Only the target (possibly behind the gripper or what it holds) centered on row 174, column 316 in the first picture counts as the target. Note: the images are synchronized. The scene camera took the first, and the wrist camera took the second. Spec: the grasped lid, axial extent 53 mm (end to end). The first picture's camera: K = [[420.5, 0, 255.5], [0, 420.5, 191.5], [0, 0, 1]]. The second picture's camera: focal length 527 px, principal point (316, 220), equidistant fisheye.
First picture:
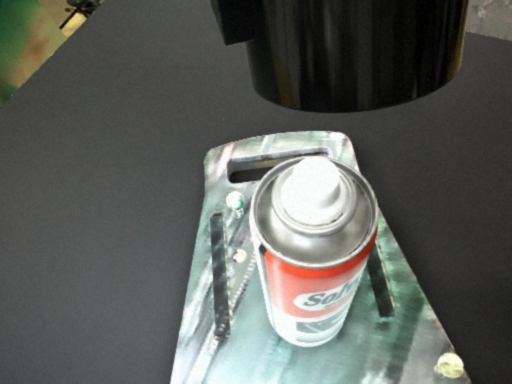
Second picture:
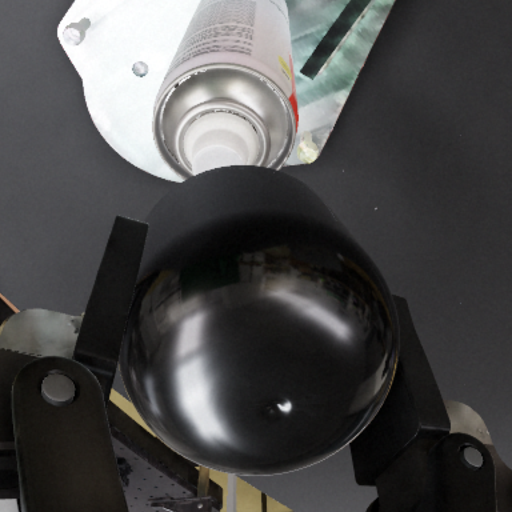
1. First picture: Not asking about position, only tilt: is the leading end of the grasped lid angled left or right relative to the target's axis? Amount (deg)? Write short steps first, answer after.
Leading end at (350, 65)
10 mm back along its center line: (348, 26)
If it were straight, that would be at (354, 33)
The difference has a component of 6.3 px left
At about 4.15 px/mm, that's 6.3 / 4.15 = 1.5 mm
Its back end leans asin(1.5 / 10) = 9° that way, so its leading end points right
=> 9° right
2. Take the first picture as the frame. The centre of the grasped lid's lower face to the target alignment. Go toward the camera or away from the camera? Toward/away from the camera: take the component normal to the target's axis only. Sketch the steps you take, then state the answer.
The first picture: leading end at (350, 65), target at (316, 174)
The second picture: leading end at (240, 272), target at (218, 169)
Let g be the gap along the axis, d the offset away from the first picture's camera, and s the offset to the right in the first picture
s ≈ 6.4 mm
In the first picture it looks 29.2 mm out along the axis: 0.55 g + 0.83 d - 0.03 s = 29.2
In the second picture it looks 23.7 mm out along the axis: 0.55 g - 0.67 d + 0.5 s = 23.7
Solving: g = 44.5 mm, d = 5.9 mm
=> toward
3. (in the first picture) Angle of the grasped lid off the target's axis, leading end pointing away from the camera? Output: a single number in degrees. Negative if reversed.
-20
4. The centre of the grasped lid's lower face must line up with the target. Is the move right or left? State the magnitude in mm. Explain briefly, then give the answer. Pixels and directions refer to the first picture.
Leading end at (350, 65), target at (316, 174)
Gap along the axis ≈ 44.6 mm
Pushed straight on, it lands at (335, 162)
Its miss has a component of 18.3 px right
Scale that way ≈ 2.89 px/mm
Offset = 18.3 / 2.89 = 6.3 mm
=> 6.3 mm left
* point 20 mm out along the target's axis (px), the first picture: (318, 138)
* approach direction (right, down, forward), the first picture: [0.08, 0.51, 0.85]
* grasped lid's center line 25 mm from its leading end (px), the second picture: (253, 322)
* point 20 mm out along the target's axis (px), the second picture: (212, 208)
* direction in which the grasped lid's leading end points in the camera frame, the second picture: [-0.23, -0.31, 0.92]
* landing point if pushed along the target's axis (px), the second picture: (246, 170)
